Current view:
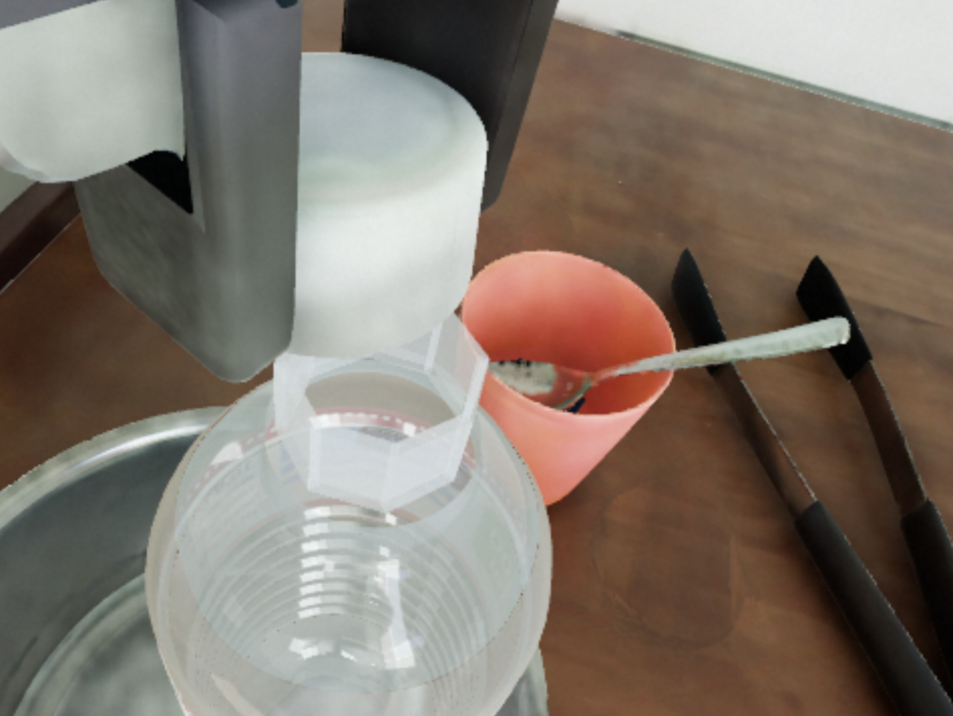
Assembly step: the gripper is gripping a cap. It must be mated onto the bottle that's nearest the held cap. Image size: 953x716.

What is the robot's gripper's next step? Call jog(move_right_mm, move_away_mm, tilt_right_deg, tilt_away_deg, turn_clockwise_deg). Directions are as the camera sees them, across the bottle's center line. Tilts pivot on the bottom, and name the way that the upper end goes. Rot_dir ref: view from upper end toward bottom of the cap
jog(6.7, -6.0, 4, -3, 0)

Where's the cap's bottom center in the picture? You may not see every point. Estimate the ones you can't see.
(334, 257)

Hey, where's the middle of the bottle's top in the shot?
(385, 361)

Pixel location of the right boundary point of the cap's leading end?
(471, 266)

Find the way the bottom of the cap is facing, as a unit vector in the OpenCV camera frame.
[-0.09, 0.70, 0.71]

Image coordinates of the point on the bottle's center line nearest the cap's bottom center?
(393, 304)

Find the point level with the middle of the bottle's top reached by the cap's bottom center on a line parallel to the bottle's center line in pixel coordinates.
(331, 316)
